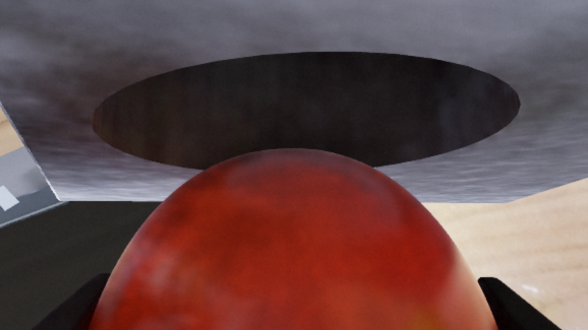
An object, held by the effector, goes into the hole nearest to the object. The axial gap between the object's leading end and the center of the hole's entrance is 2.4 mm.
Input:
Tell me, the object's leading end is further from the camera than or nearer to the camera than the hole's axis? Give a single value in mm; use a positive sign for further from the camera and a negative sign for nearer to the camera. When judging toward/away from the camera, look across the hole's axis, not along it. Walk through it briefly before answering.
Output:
Leading end at (285, 150), hole at (303, 131)
Gap along the axis ≈ 2.4 mm
Pushed straight in, it lands at (284, 136)
Its miss has a component of 4.3 px further from the camera
Scale that way ≈ 1.69 px/mm
Offset = 4.3 / 1.69 = 2.5 mm
Answer: +2.5

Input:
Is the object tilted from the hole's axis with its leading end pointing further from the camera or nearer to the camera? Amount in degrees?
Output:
nearer, 5 degrees
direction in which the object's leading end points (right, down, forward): [-0.03, -0.95, 0.30]
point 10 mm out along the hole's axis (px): (306, 196)
